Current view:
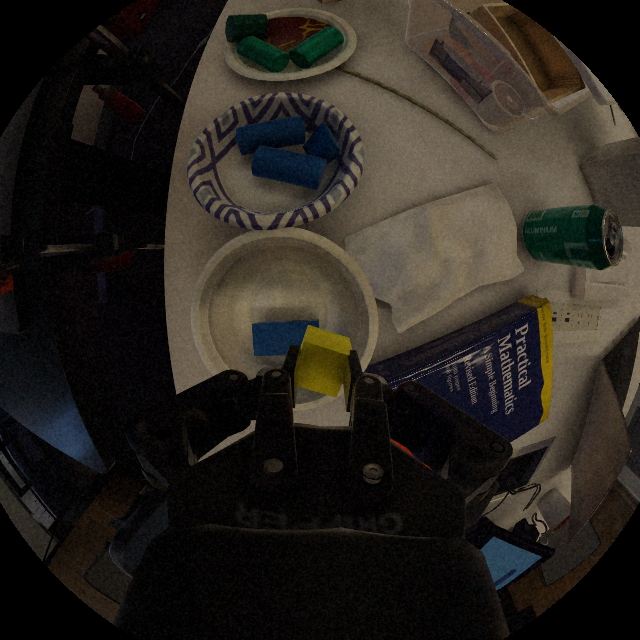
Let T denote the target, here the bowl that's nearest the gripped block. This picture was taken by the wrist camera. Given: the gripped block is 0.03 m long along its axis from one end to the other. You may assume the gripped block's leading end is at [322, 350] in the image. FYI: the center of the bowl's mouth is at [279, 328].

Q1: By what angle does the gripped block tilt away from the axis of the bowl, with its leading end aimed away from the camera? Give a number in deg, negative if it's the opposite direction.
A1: -2
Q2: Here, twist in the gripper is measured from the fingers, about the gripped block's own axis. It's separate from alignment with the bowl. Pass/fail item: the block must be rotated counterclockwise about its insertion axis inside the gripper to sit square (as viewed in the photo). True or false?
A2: True
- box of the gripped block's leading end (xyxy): [295, 324, 349, 374]
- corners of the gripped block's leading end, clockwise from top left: [308, 324], [349, 337], [334, 374], [295, 362]
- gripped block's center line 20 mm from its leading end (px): [321, 363]
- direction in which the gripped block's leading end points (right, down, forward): [0.02, -0.29, 0.96]
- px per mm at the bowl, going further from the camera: 1.2
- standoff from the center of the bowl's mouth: 2.3 cm
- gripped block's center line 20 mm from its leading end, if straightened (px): [321, 362]
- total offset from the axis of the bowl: 3.4 cm
